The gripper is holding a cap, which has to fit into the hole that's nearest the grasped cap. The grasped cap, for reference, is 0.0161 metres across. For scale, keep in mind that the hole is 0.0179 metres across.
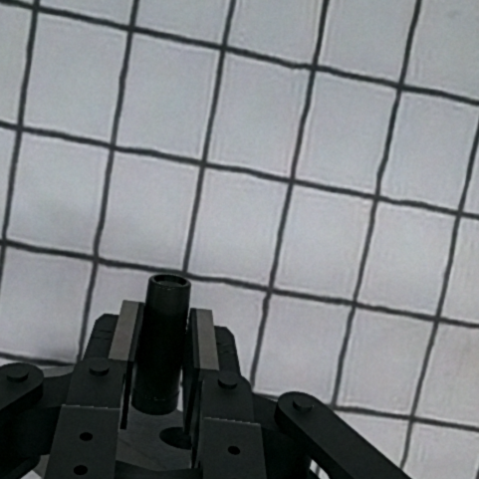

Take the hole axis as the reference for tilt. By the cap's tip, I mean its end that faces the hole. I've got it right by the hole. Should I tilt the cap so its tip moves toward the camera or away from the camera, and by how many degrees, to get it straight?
Tip toward the camera, 10°
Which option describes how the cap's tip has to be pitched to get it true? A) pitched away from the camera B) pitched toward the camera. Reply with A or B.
B
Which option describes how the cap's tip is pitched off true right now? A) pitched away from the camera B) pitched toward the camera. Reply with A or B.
A
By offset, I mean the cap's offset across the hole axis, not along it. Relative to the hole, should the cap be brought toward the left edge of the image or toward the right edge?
It should be brought toward the right edge.
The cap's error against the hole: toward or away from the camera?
Away
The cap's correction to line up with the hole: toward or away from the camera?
Toward
